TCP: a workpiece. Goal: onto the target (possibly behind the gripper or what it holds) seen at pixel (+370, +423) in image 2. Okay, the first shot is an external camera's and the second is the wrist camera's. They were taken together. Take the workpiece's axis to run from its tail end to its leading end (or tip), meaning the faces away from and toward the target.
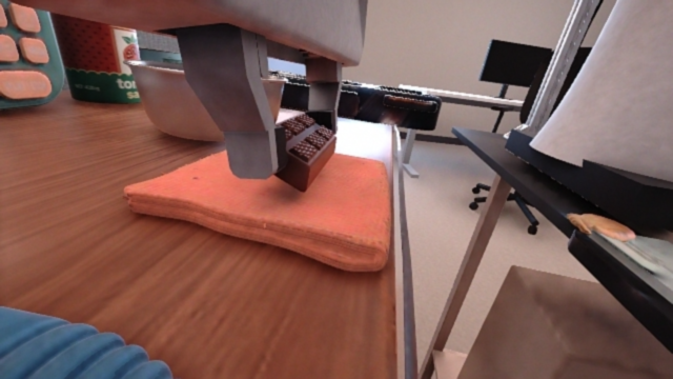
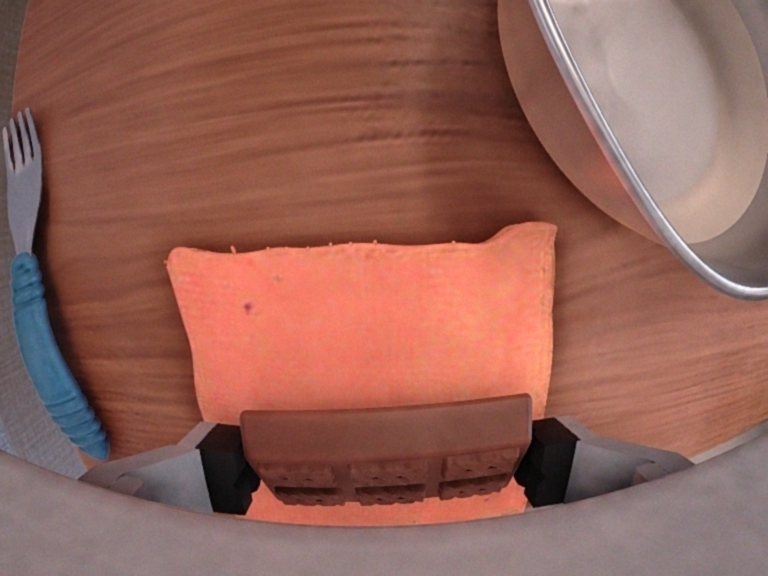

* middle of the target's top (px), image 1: [291, 172]
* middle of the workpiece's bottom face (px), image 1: [294, 152]
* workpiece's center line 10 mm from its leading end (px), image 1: [303, 136]
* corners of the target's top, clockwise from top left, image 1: [115, 191], [247, 137], [390, 162], [390, 250]
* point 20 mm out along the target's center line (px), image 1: [293, 136]
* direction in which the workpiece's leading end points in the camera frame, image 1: [-0.50, 0.76, 0.42]
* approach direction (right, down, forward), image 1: [-0.12, 0.91, 0.40]
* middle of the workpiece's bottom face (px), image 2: [388, 444]
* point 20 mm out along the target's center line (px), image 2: [369, 470]
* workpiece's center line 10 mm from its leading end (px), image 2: [389, 479]
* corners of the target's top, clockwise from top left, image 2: [162, 250], [560, 222], [524, 521], [244, 535]
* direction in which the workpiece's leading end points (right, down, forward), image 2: [-0.03, -0.60, 0.80]
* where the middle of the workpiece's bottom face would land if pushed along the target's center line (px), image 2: [387, 421]
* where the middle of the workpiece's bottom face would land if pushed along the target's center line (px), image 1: [293, 170]

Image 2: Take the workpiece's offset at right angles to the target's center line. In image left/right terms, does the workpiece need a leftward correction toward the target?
Yes

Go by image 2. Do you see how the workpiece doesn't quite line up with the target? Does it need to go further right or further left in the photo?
It needs to go further left.

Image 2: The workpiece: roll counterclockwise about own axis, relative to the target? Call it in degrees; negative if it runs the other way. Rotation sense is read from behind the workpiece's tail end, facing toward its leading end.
0

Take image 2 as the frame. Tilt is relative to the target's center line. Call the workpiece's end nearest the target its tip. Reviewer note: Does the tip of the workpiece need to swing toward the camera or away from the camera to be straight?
The tip needs to swing 23° away from the camera.

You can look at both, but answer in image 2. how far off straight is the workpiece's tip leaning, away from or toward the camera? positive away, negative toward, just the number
-23°

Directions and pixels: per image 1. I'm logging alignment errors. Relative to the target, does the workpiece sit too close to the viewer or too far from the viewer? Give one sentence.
It sits too far from the viewer.
